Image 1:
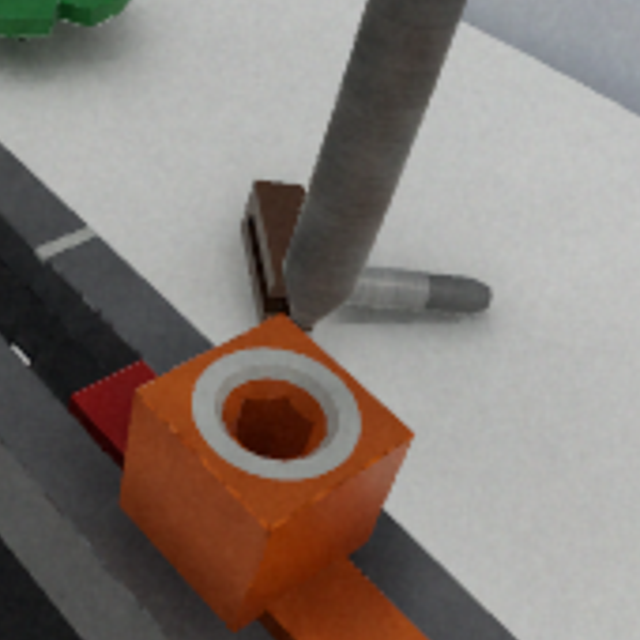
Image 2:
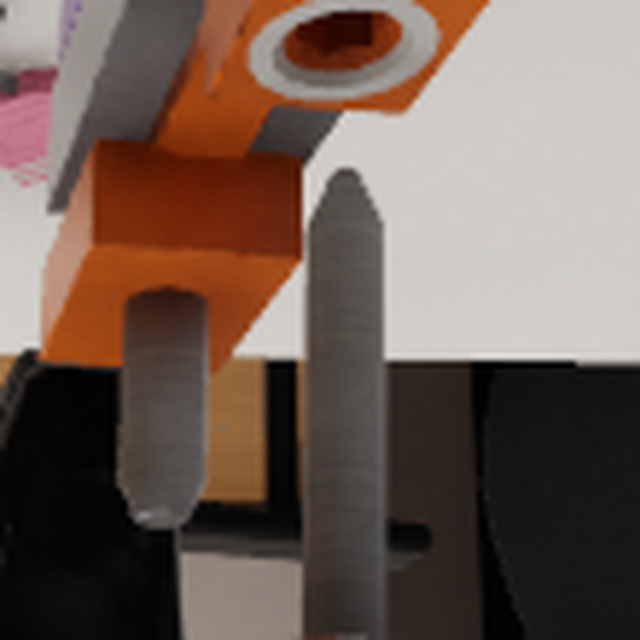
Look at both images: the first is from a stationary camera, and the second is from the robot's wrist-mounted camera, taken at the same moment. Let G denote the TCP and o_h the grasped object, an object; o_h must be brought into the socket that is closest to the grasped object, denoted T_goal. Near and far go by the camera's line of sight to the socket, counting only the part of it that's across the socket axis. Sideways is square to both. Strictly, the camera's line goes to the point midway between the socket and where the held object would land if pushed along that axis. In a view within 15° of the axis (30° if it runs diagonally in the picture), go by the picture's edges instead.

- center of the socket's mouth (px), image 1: (276, 410)
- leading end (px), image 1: (304, 318)
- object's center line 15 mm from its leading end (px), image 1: (355, 177)
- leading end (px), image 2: (344, 170)
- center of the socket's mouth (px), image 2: (341, 50)
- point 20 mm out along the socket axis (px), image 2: (345, 265)
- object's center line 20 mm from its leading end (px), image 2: (344, 403)
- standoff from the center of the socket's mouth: 11.4 mm
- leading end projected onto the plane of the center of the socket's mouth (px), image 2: (342, 50)
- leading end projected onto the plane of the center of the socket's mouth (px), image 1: (278, 410)
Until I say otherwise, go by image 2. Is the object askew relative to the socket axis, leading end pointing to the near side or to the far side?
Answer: near side
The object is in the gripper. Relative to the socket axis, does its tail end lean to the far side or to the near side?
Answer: far side
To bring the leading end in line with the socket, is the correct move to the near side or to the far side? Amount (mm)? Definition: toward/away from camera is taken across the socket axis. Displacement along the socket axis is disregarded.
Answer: 0.1 mm to the near side
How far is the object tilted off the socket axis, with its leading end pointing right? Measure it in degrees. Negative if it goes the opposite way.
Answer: 1
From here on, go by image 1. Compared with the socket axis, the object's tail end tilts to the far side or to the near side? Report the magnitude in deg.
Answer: 2° to the near side
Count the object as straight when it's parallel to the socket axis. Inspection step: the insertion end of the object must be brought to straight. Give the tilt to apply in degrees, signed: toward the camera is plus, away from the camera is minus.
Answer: 2°
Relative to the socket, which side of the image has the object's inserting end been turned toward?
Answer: Left
